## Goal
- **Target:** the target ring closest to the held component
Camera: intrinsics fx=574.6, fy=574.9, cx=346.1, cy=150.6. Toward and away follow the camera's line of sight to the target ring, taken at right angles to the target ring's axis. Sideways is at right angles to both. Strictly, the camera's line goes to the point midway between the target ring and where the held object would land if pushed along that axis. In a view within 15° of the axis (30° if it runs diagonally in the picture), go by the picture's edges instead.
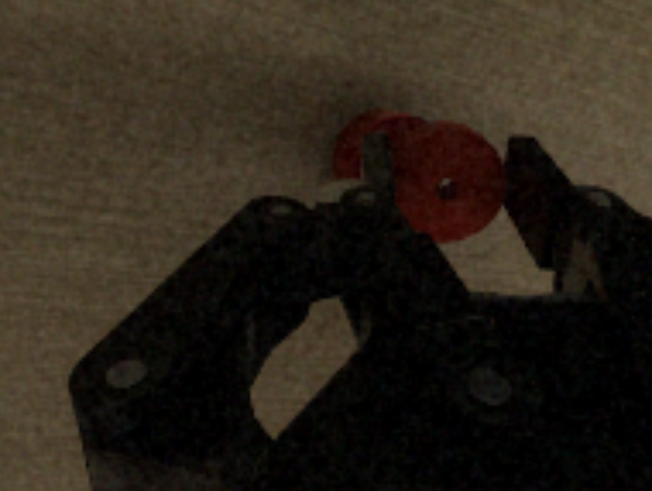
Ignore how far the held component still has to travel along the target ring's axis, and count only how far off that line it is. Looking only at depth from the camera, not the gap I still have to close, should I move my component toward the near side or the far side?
Toward the near side.

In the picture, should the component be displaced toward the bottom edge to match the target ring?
Yes

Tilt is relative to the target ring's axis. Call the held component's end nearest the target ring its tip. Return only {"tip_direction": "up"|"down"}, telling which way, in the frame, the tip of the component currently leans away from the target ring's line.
{"tip_direction": "up"}

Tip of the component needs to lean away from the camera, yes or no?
No
